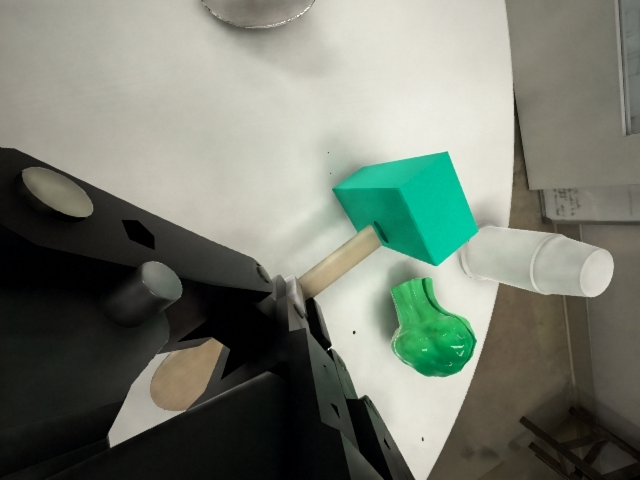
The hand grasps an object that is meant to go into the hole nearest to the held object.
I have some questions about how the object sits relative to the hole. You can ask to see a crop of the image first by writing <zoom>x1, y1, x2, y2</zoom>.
<zoom>300, 200, 400, 300</zoom>
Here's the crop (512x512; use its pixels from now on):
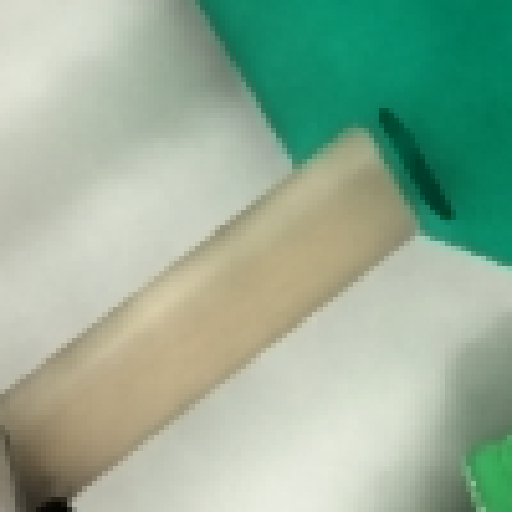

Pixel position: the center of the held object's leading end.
(391, 176)

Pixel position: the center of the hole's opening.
(415, 165)

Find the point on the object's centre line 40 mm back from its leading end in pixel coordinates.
(86, 413)

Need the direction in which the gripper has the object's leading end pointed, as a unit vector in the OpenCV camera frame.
[0.79, -0.59, 0.15]

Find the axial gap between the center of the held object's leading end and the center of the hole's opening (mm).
3 mm

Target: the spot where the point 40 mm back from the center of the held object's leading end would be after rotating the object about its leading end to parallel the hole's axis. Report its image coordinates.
(86, 413)

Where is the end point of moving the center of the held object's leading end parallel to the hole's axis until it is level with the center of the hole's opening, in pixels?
(410, 161)

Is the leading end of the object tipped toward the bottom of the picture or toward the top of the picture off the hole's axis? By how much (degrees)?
0°

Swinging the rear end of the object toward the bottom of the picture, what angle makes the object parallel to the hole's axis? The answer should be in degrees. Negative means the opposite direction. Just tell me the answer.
0

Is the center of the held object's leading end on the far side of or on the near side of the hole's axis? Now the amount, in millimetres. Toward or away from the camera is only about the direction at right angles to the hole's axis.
0 mm
